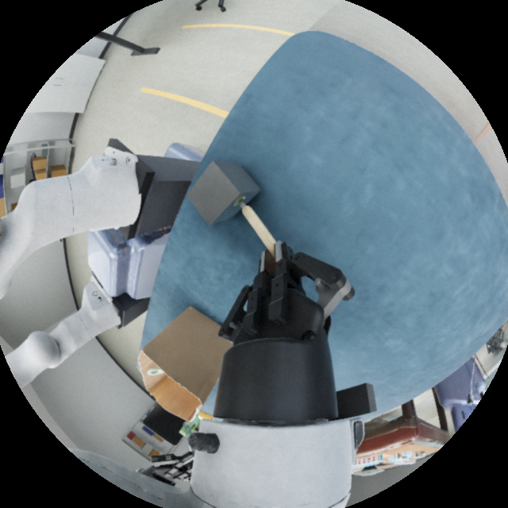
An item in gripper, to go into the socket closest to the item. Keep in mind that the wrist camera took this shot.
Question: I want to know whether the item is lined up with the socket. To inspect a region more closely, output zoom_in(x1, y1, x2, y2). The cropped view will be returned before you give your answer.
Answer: zoom_in(210, 140, 310, 240)
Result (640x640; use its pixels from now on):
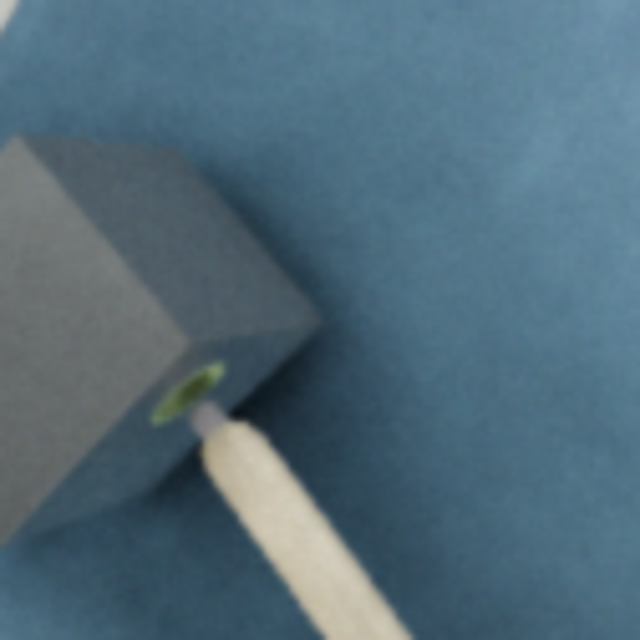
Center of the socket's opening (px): [188, 393]
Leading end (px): [199, 406]
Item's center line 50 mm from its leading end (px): [354, 620]
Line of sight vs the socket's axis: 76 degrees
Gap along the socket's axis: 2.7 mm
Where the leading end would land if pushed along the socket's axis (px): [190, 395]
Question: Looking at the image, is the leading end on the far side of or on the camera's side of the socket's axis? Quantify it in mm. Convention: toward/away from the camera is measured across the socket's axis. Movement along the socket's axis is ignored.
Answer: Hard to tell from this view: somewhere between 8.0 mm to the camera's side and 9.0 mm to the far side. A closer look or another angle would help.
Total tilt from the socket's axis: 5 degrees
